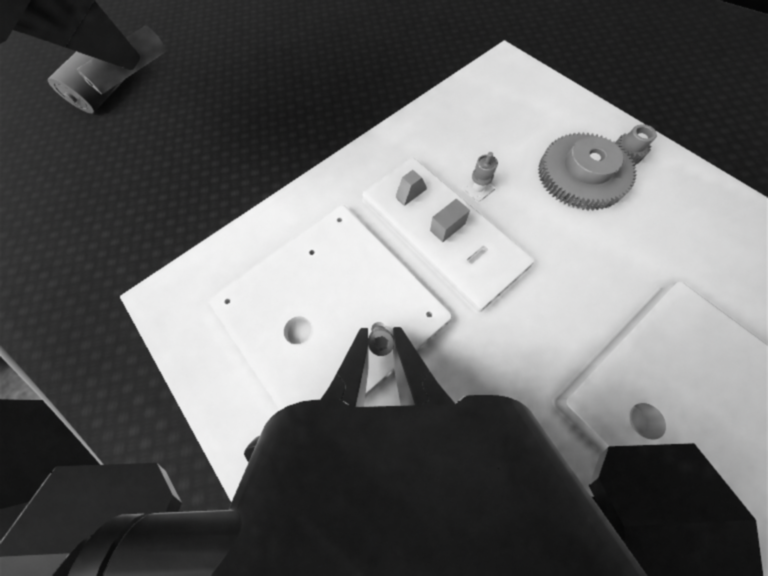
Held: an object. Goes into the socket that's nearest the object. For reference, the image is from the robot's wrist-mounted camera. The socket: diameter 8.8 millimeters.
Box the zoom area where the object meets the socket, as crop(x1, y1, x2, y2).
crop(340, 280, 440, 380)
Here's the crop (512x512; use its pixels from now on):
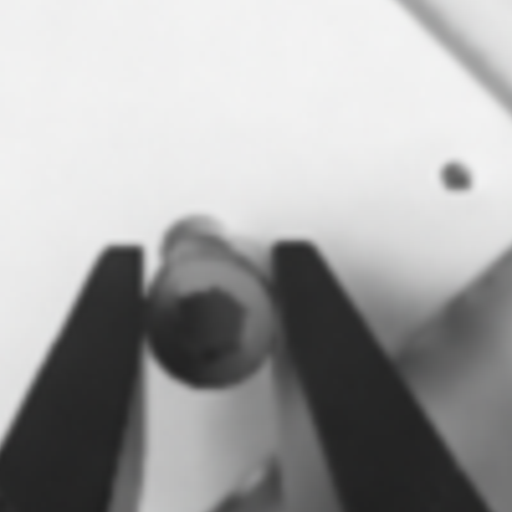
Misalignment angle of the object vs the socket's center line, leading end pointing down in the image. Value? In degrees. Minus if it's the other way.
-24
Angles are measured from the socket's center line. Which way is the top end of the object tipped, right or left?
It's tipped right.
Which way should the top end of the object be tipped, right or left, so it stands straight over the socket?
It should be tipped left.
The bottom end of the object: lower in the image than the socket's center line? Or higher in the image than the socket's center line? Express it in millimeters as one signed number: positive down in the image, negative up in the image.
3
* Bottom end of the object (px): (202, 269)
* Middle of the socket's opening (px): (198, 251)
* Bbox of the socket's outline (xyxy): [161, 214, 236, 289]
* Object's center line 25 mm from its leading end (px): (210, 318)
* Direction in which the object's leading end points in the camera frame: [-0.04, -0.05, 1.00]
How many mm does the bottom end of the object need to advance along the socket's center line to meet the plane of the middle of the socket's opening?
Hard to tell when looking along the axis: about 0 to 12 mm. A side view would settle it.
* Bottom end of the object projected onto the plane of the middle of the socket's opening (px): (204, 276)
